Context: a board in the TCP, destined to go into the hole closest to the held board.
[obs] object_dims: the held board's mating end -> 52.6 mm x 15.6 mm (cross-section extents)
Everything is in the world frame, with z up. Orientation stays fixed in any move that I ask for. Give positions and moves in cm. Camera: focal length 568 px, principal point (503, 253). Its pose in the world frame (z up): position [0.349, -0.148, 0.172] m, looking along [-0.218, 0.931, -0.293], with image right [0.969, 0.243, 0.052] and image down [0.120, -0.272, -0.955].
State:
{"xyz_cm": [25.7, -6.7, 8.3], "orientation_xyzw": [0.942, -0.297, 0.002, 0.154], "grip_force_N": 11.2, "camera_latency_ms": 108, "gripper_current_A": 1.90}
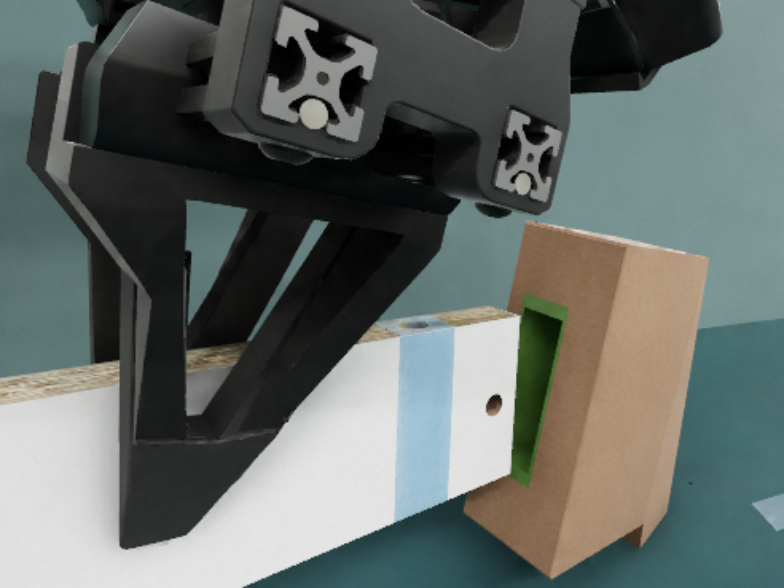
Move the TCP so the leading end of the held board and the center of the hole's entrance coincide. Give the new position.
[26.4, -5.7, 7.9]
